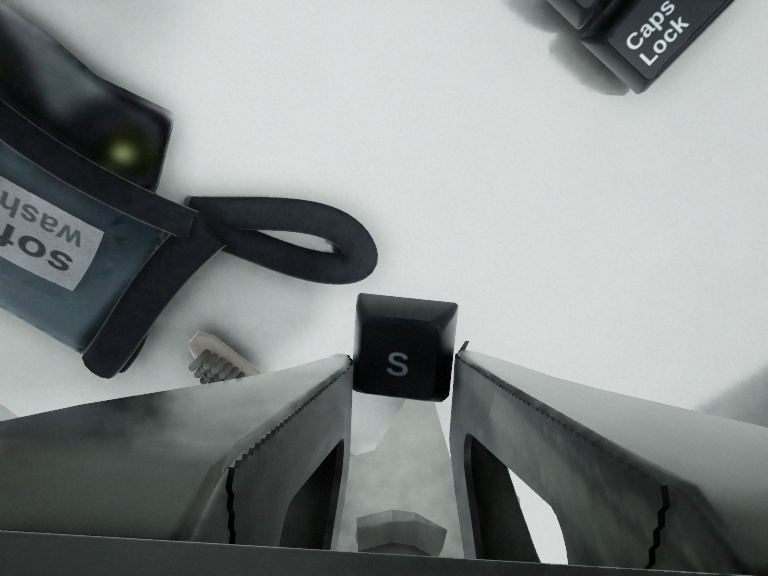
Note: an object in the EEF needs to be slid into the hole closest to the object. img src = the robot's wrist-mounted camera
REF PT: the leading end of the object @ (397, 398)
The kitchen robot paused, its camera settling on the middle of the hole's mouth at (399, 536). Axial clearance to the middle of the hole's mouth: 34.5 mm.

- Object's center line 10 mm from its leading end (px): (402, 345)
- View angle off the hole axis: 37°
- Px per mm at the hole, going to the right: 4.9
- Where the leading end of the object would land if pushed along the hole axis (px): (396, 528)
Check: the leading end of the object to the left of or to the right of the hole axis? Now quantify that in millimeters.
Left, 0.6 mm
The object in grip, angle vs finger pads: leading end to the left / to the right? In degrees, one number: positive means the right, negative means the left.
-2
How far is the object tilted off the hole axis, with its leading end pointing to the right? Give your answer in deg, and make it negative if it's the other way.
-4
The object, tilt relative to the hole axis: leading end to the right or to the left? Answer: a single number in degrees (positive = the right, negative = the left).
-4
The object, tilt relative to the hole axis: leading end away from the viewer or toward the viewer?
Toward
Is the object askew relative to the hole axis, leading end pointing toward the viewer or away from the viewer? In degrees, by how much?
Toward, 15°
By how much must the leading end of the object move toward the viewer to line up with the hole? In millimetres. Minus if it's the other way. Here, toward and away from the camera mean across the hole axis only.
2.0
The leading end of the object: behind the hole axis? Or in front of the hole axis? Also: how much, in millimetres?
Behind, 2.0 mm
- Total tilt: 15°
